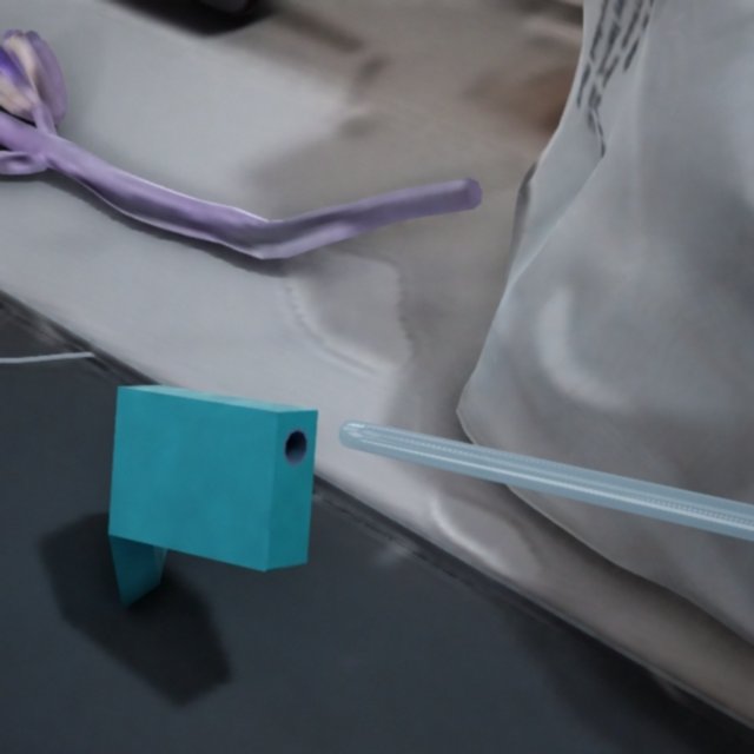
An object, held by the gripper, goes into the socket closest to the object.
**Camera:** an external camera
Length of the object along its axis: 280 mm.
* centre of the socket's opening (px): x=296, y=447
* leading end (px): x=341, y=431
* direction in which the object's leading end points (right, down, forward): [-0.77, -0.15, 0.62]
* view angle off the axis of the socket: 52°
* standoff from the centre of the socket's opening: 14.3 mm
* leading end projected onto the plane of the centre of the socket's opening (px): x=294, y=423
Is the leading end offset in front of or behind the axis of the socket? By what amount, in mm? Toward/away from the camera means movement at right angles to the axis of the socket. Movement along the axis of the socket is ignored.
in front, 2.2 mm
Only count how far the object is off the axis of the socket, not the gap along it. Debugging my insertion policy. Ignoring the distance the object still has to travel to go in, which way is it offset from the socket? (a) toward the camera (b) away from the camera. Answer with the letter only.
a
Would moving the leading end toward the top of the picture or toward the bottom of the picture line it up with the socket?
down
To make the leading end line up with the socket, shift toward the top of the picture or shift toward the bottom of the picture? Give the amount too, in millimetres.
down, 5.5 mm
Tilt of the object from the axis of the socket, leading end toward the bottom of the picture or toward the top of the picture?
up
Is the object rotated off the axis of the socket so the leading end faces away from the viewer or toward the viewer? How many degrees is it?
away, 2°
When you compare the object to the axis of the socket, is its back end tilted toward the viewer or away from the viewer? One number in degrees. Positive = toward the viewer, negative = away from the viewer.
+2
